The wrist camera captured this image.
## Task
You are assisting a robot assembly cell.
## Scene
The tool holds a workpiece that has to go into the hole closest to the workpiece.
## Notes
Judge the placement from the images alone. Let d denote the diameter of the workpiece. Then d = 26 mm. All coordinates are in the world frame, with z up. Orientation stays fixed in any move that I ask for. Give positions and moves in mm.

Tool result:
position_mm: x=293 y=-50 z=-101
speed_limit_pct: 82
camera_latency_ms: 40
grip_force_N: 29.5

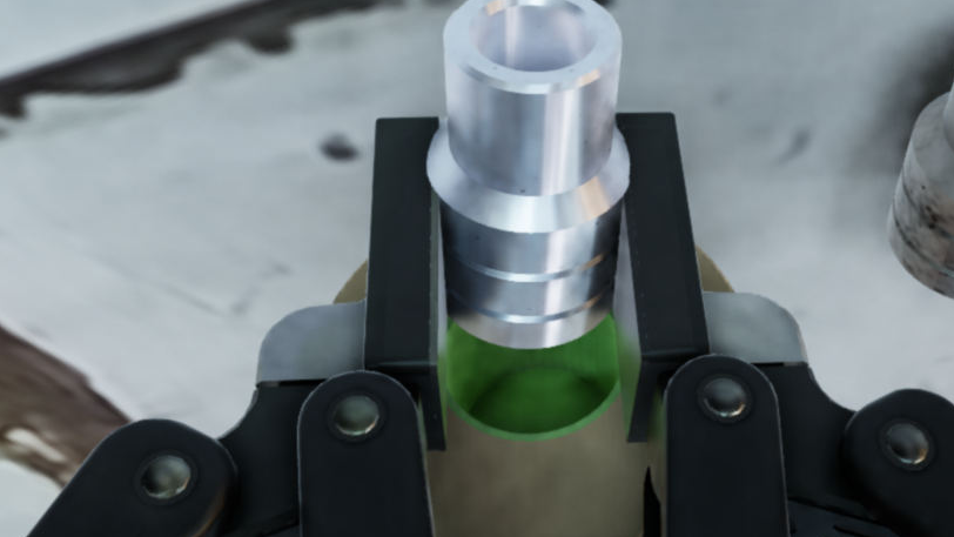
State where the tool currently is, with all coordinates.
x=293 y=-50 z=-101
